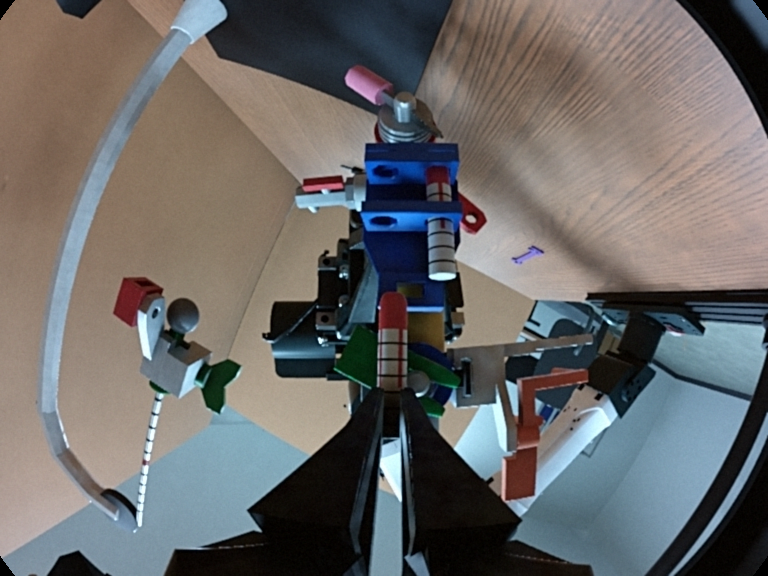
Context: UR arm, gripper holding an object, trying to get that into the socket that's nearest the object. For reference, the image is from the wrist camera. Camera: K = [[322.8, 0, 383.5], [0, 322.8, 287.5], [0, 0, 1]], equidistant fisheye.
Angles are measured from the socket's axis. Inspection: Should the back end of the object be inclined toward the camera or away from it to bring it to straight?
The back end should be inclined 4° away from the camera.

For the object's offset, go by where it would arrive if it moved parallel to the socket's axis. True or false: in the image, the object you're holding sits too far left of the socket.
False

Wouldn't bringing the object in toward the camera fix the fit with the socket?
No

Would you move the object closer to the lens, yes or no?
No
